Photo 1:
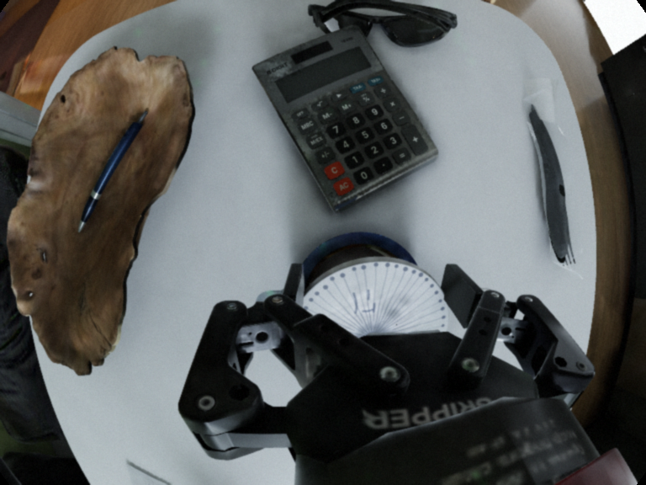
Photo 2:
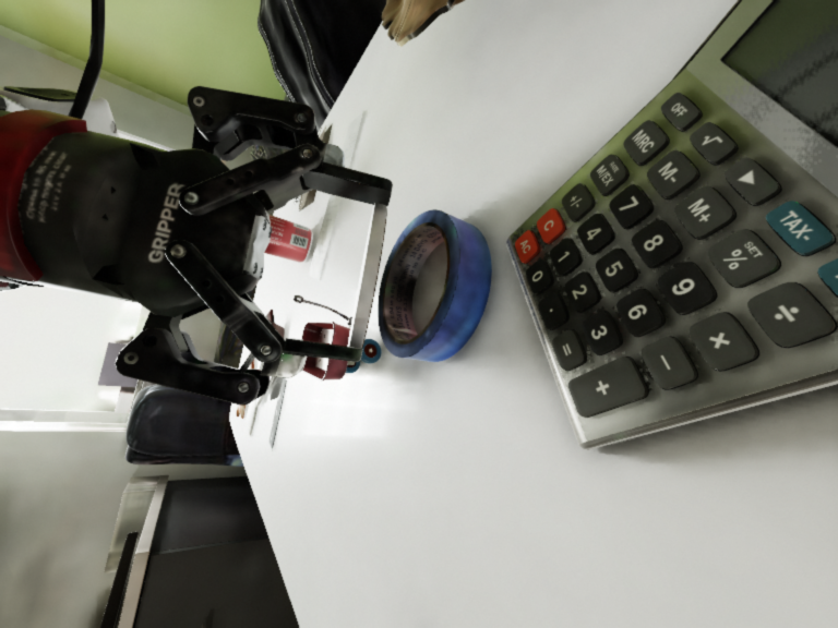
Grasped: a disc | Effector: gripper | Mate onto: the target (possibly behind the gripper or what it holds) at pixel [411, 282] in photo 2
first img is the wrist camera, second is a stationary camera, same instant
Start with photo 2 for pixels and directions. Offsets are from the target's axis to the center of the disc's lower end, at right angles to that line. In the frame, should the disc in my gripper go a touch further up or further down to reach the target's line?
up
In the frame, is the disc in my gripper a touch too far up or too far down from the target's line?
down
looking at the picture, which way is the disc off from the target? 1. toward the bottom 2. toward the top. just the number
1
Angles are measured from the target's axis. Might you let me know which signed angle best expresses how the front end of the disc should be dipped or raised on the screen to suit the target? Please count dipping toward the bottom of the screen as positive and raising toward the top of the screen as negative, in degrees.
+5°
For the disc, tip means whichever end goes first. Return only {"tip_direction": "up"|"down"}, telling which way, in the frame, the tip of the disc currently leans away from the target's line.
{"tip_direction": "up"}
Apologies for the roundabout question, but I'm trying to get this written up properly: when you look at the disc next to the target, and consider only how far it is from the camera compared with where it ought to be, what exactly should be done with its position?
Move it closer to the camera
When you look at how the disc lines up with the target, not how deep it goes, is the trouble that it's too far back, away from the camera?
Yes
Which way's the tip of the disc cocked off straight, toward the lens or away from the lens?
Toward
